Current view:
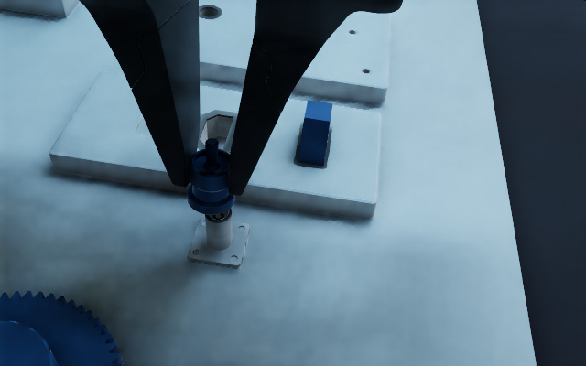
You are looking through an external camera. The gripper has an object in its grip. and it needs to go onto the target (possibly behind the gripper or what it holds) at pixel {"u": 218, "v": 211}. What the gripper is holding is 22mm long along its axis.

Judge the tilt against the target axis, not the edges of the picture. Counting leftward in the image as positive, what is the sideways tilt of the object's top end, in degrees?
-3°

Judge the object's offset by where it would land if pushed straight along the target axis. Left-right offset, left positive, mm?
2 mm

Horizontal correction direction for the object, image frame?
right

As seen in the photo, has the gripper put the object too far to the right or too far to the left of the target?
It has put it too far to the left.

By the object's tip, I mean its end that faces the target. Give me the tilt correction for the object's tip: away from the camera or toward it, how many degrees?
Away from the camera, 7°

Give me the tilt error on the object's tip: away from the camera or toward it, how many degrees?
Toward the camera, 7°

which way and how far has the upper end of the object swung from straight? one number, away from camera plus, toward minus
+7°

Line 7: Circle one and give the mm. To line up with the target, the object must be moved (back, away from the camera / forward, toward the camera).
Forward, toward the camera, 3 mm
